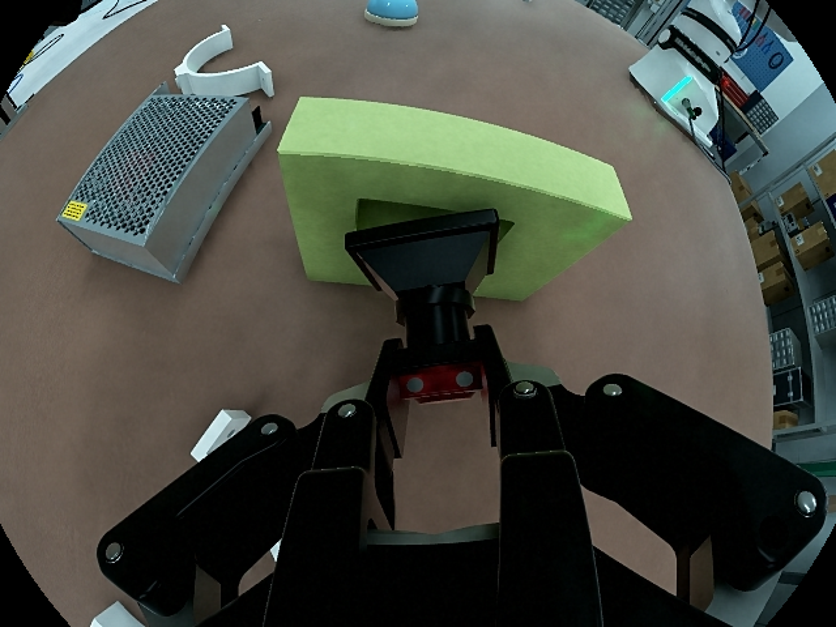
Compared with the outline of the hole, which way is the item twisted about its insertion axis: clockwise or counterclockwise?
It's twisted counterclockwise.

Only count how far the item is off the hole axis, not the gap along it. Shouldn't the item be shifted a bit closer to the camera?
No

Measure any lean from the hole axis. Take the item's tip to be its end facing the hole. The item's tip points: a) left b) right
a

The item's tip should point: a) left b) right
b

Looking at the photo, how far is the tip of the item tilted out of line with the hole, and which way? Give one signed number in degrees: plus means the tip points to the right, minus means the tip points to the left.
-7°
